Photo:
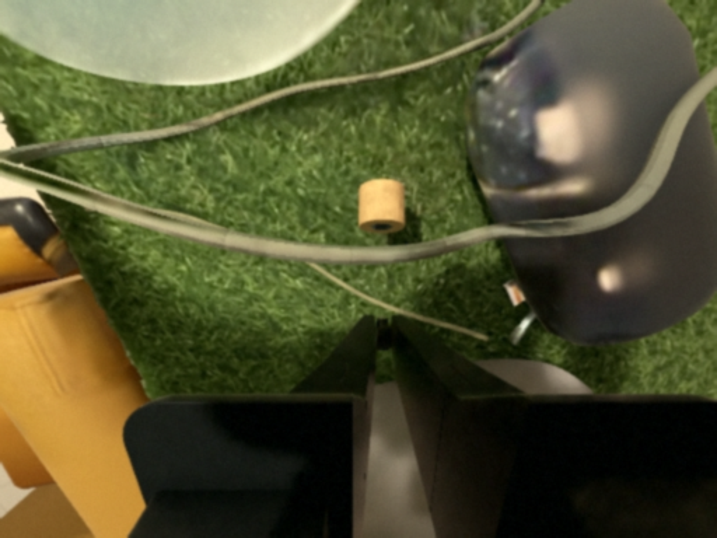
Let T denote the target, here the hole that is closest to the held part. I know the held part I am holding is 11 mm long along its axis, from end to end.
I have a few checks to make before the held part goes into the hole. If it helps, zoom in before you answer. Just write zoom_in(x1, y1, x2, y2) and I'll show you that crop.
zoom_in(320, 190, 510, 380)
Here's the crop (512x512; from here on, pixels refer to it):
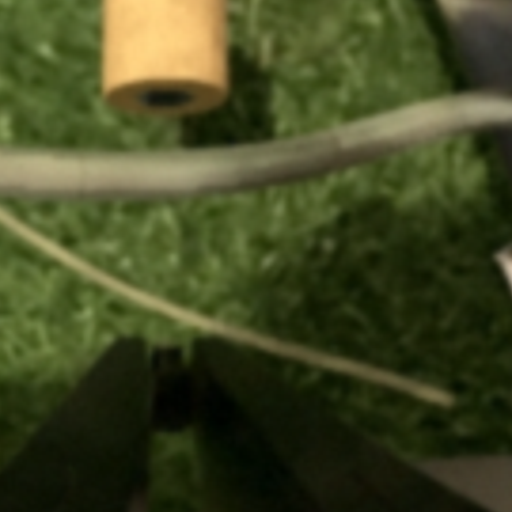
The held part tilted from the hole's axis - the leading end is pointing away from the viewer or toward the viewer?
Toward
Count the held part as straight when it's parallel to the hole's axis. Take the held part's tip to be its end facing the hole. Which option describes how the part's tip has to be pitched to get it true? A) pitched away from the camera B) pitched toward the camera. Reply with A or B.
A
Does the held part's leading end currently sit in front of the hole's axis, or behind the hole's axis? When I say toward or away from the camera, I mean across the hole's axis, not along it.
In front
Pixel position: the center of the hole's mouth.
(165, 98)
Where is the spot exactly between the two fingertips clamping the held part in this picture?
(161, 371)
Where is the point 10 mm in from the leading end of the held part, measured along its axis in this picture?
(166, 413)
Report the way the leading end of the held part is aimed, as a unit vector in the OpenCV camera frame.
[0.01, -0.99, -0.12]
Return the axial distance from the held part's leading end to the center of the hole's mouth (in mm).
37.2 mm
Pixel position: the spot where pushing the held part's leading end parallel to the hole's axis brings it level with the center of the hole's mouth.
(167, 90)
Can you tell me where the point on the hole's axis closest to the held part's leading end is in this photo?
(165, 344)
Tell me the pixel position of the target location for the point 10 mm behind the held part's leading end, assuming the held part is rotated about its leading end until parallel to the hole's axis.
(167, 417)
